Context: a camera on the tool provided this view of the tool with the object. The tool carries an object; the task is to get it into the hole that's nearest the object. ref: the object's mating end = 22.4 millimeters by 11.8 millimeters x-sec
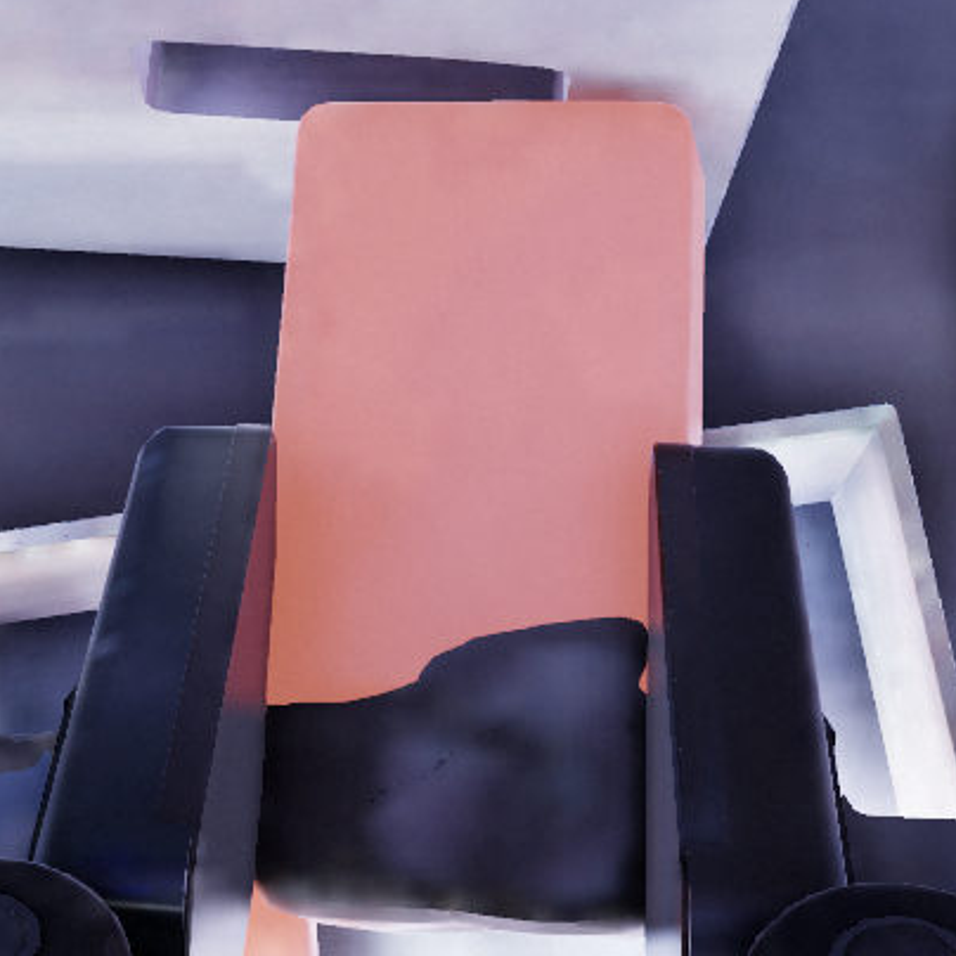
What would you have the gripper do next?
Swing the object's tail end 4° away from the camera, pivoting on its leading end. Twist it 10° clockwise, as seen from its tail end. Shift the object 8.8 mm left and 1.9 mm towards the camera. Then push it straight in.

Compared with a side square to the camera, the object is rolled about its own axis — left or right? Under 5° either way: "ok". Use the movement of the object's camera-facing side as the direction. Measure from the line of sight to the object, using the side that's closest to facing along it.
Left

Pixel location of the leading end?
[504, 126]

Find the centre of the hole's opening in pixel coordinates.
[352, 90]

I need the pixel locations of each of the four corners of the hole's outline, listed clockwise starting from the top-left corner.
[127, 39], [572, 65], [560, 137], [147, 113]

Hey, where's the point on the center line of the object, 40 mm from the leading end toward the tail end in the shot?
[469, 861]

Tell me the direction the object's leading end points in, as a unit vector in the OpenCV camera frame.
[0.04, -0.89, 0.45]

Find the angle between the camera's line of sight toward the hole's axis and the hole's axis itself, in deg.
72°

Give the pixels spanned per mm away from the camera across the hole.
5.3

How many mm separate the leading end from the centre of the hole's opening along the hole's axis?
1.0 mm

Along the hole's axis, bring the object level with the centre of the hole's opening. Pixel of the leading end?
[505, 109]

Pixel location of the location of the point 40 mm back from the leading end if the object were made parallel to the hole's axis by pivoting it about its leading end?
[465, 865]
